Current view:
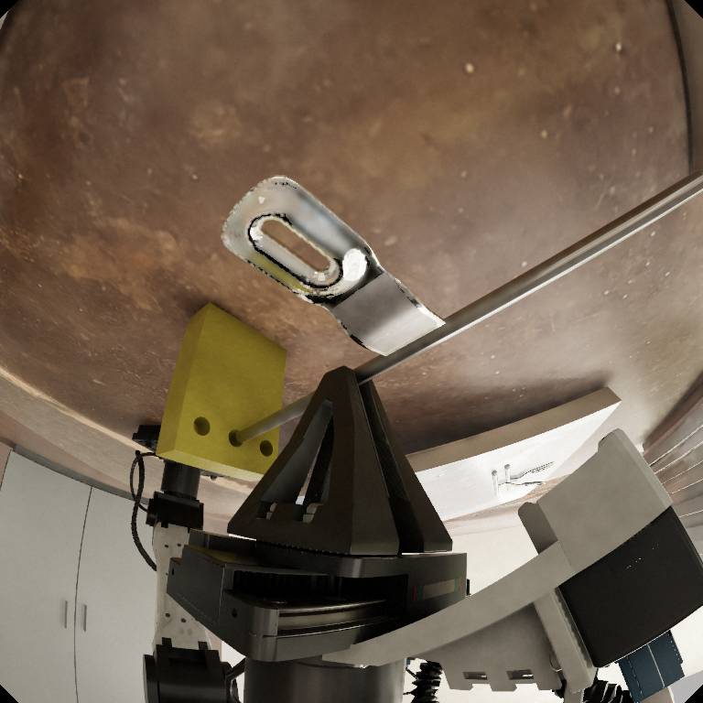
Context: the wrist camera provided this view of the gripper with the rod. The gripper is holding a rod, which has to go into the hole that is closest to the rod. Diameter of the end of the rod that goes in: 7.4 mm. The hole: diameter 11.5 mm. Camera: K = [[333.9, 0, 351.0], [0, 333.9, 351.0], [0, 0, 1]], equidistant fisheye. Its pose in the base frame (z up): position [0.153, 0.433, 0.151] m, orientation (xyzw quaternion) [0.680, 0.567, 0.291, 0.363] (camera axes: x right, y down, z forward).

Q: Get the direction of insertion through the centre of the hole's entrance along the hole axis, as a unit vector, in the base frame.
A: [0.44, -0.90, 0.00]

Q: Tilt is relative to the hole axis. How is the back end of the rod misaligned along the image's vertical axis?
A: Tilted up

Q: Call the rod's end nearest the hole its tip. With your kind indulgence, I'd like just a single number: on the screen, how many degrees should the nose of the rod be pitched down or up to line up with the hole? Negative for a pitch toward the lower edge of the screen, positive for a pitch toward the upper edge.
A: +6°

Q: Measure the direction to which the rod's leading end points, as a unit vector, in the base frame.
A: [0.53, -0.84, 0.07]

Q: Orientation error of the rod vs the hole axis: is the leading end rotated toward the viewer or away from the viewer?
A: away

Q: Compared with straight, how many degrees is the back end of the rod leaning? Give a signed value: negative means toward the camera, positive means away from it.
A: -3°
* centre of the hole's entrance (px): (236, 438)
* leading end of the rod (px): (240, 437)
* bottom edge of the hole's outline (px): (238, 447)
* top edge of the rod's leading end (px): (238, 431)
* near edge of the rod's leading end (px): (235, 438)
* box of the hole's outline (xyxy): [228, 429, 243, 447]
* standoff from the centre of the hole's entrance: 5 mm
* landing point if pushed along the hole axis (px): (235, 438)
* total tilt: 7 deg
